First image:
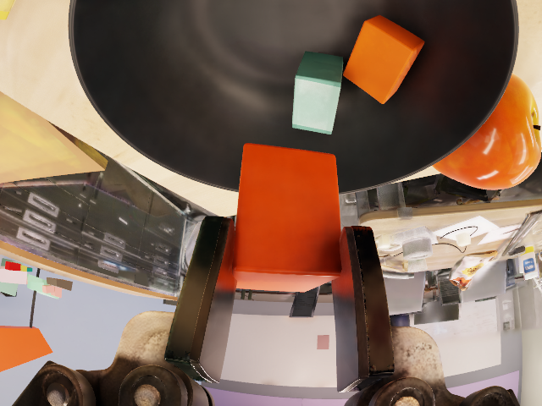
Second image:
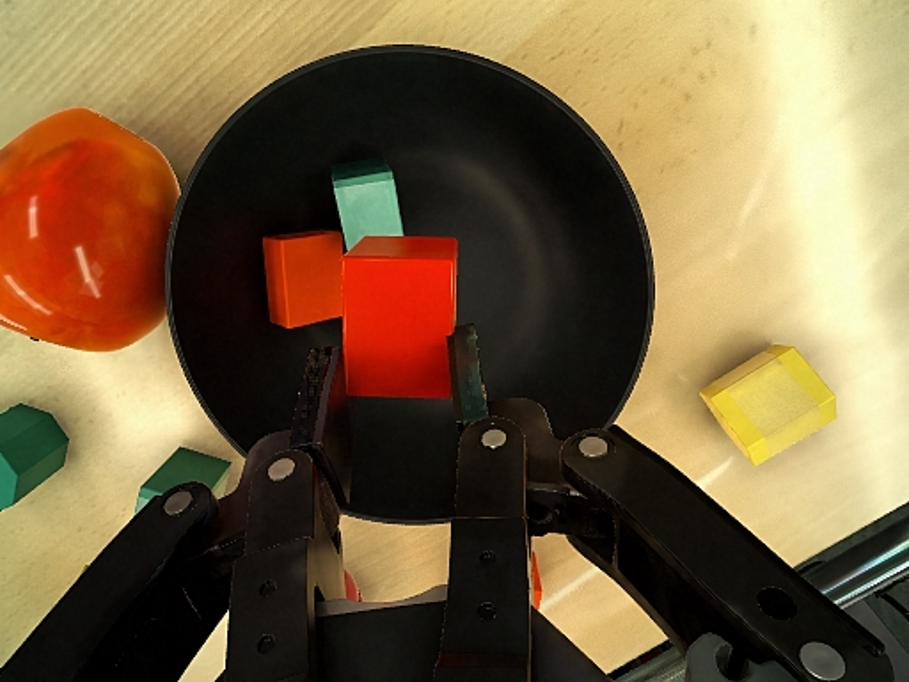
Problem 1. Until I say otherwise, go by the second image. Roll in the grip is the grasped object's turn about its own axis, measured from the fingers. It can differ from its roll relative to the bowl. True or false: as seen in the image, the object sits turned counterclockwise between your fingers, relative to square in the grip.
False

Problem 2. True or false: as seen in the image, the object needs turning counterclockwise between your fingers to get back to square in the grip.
True

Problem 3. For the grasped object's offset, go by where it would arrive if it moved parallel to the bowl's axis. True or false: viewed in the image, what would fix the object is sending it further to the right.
False

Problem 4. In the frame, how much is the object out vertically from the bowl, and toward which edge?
11.8 mm, toward the top edge

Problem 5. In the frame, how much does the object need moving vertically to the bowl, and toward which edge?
11.8 mm, toward the bottom edge

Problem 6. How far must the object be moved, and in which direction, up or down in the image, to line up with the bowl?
11.8 mm down
